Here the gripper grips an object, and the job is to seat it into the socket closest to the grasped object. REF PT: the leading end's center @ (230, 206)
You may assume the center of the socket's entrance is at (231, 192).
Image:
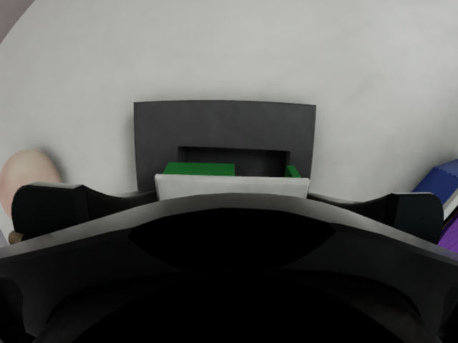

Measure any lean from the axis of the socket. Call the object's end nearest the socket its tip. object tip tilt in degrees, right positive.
-9

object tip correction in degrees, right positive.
9

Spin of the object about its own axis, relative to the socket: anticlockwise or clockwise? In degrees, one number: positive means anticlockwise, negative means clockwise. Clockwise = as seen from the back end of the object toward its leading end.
-1

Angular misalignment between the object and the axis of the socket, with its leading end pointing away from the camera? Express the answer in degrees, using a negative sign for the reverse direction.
-9

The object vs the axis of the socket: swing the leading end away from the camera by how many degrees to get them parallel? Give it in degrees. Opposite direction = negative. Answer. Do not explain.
9

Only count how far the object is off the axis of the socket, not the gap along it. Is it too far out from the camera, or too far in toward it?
Too far out from the camera, 3.5 mm.

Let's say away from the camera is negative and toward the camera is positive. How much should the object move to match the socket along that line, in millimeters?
+3.5 mm

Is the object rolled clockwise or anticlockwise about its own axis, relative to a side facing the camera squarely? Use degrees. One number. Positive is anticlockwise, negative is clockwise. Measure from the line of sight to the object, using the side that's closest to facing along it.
-2
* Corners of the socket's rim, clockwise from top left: (177, 146), (290, 151), (281, 233), (180, 226)
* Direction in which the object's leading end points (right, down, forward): [0.00, -0.43, 0.90]
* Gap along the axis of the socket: 10.7 mm
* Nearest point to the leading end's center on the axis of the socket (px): (229, 199)
